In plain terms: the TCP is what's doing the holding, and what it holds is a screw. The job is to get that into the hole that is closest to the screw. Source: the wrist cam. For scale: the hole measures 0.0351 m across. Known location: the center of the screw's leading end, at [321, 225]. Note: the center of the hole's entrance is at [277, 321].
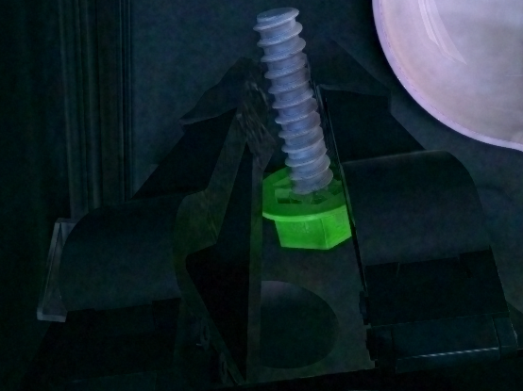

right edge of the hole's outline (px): [339, 333]
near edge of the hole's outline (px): [267, 366]
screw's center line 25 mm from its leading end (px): [303, 143]
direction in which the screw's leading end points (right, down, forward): [0.19, 0.90, 0.39]
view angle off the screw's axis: 61°

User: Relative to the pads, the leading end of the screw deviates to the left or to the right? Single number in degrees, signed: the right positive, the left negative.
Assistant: 1

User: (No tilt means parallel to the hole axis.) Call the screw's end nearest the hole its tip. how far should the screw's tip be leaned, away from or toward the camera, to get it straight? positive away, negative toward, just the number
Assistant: +2°

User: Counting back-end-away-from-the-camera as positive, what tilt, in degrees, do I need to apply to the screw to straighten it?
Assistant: -2 degrees

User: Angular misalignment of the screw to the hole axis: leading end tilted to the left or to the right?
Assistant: right

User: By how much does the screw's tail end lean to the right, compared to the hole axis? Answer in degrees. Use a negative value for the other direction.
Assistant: -21

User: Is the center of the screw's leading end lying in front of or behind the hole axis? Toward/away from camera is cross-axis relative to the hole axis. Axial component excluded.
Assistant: behind

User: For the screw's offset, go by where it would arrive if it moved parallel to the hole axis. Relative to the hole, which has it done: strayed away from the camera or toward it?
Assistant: away
